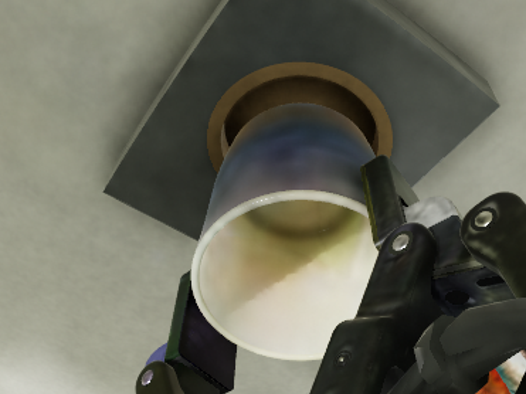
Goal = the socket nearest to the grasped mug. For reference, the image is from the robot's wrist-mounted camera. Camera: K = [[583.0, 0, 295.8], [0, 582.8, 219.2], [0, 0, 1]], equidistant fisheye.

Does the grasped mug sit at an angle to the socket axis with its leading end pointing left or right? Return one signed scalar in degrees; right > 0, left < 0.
-1

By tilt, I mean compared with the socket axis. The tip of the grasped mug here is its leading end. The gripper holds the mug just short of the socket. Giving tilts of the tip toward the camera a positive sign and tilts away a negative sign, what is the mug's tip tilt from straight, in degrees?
-7°

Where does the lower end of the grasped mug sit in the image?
(300, 168)

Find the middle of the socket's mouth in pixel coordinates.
(299, 145)

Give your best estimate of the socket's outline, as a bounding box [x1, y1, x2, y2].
[220, 76, 378, 205]

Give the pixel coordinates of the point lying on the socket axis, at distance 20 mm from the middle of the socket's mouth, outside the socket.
(299, 176)

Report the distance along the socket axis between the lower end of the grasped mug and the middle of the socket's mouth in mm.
14 mm

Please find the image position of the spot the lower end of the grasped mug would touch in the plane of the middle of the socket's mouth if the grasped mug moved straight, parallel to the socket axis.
(300, 146)
